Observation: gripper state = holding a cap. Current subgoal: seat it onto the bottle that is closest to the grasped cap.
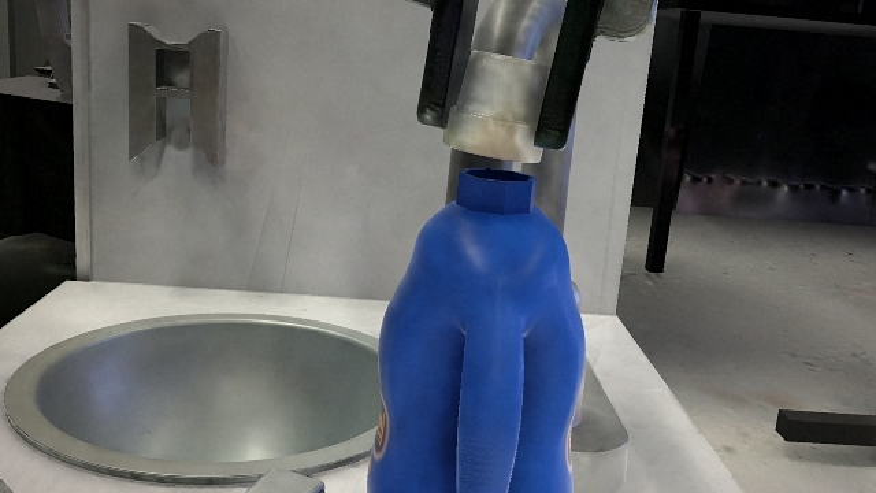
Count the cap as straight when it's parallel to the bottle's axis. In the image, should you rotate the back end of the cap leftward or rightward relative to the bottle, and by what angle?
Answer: Leftward, 6°
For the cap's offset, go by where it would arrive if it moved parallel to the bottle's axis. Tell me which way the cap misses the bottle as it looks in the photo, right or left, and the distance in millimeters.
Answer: Left, 2 millimeters
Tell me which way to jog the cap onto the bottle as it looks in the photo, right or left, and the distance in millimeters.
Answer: Right, 2 millimeters
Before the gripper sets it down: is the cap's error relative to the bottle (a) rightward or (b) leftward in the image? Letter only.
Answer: b
